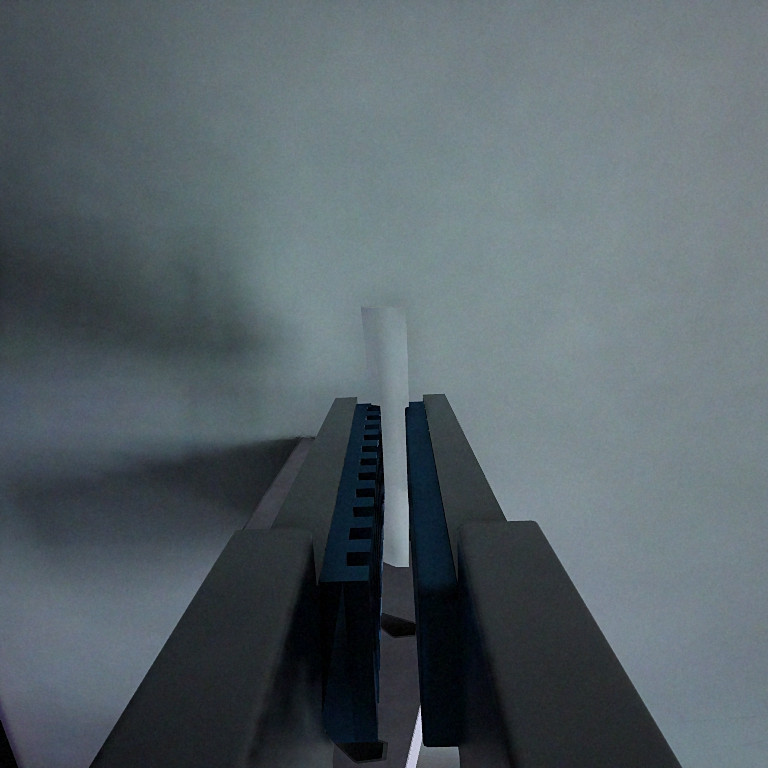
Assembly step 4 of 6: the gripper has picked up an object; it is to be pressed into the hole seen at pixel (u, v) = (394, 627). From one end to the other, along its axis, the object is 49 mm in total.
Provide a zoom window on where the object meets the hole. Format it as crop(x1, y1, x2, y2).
crop(250, 420, 510, 680)
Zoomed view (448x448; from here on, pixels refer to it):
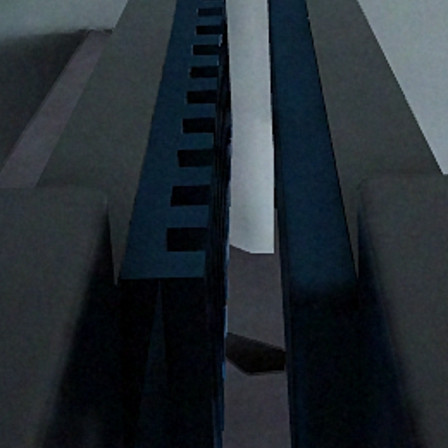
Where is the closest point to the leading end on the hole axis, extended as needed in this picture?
[252, 313]
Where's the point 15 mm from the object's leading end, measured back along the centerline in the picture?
[244, 132]
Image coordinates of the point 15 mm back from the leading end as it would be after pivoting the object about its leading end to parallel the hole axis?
[256, 151]
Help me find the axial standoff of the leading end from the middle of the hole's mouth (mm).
7.7
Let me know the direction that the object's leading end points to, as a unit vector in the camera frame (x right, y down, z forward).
[0.05, 0.90, 0.43]
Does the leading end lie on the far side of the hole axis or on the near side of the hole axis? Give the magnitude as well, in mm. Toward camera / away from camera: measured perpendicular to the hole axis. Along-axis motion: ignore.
7.6 mm to the far side
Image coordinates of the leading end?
[250, 248]
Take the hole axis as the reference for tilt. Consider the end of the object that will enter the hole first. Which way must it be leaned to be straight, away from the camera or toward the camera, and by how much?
Away from the camera, 10°
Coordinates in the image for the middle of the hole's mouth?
[249, 356]
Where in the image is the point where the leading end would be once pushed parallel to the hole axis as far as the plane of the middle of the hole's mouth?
[248, 291]
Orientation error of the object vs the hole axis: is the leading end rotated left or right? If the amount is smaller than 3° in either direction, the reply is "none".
right
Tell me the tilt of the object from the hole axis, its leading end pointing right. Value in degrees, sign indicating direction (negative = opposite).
5
